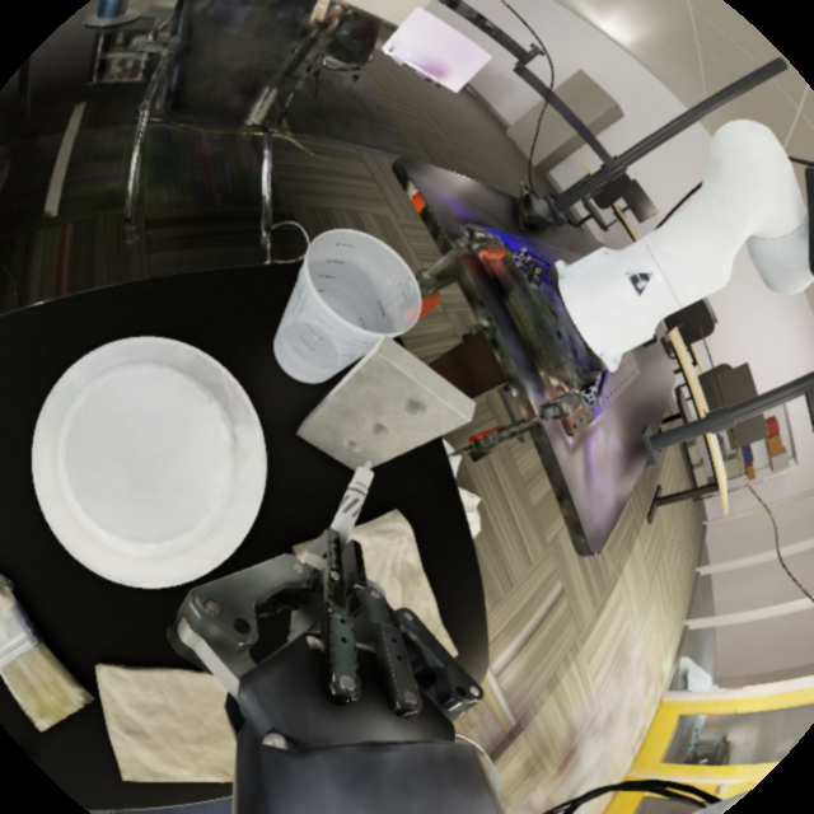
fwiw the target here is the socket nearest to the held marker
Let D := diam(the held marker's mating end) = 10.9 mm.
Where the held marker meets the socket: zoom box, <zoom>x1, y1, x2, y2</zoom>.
<zoom>300, 390, 430, 520</zoom>
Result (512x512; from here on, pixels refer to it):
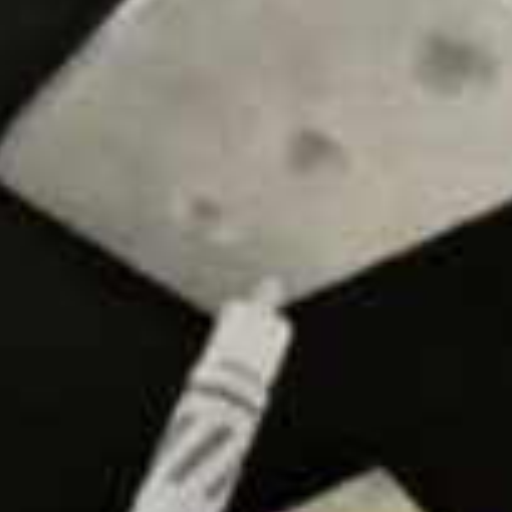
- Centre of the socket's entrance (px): [309, 154]
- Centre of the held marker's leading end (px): [275, 280]
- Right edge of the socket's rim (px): [352, 173]
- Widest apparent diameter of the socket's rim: 94 px
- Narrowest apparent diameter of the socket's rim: 47 px
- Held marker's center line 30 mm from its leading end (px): [203, 448]
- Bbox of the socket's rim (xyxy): [265, 125, 352, 182]
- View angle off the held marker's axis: 65.4°
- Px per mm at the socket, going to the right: 5.9
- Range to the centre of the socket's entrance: 23.7 cm
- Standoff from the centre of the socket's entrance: 26 mm
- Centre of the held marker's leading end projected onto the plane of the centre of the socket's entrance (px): [332, 149]
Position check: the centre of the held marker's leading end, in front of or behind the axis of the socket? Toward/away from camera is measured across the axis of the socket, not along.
In front
